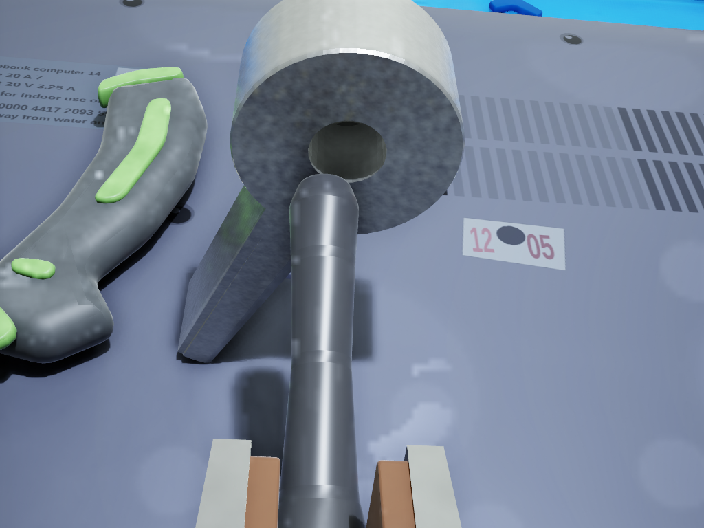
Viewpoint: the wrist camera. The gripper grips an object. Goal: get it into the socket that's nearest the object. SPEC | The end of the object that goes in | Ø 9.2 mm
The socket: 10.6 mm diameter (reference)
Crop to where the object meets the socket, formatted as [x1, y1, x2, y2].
[110, 0, 530, 420]
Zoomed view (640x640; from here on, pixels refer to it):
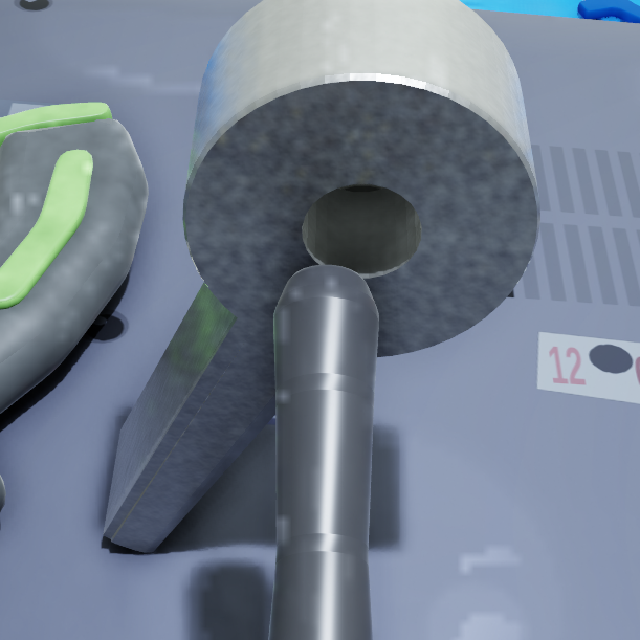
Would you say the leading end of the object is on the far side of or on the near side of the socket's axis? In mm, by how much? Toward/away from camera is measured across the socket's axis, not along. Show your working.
Leading end at x=327, y=275, socket at x=361, y=232
Gap along the axis ≈ 2.5 mm
Pushed straight in, it lands at x=327, y=257
Its miss has a component of 24.9 px to the far side
Scale that way ≈ 8.64 px/mm
Offset = 24.9 / 8.64 = 2.9 mm
Answer: 2.9 mm to the far side
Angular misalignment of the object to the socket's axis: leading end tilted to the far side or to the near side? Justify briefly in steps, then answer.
Leading end at x=327, y=275
30 mm back along its center line: x=320, y=598
If it were straight, that would be at x=322, y=543
The difference has a component of 69.3 px to the far side
At about 7.79 px/mm, that's 69.3 / 7.79 = 8.9 mm
Its rear end leans asin(8.9 / 30) = 17° that way, so its leading end points to the near side
Answer: near side
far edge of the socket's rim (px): x=361, y=278
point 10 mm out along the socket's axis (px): x=362, y=308
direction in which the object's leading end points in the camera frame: [0.00, -0.90, 0.44]
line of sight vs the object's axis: 58°
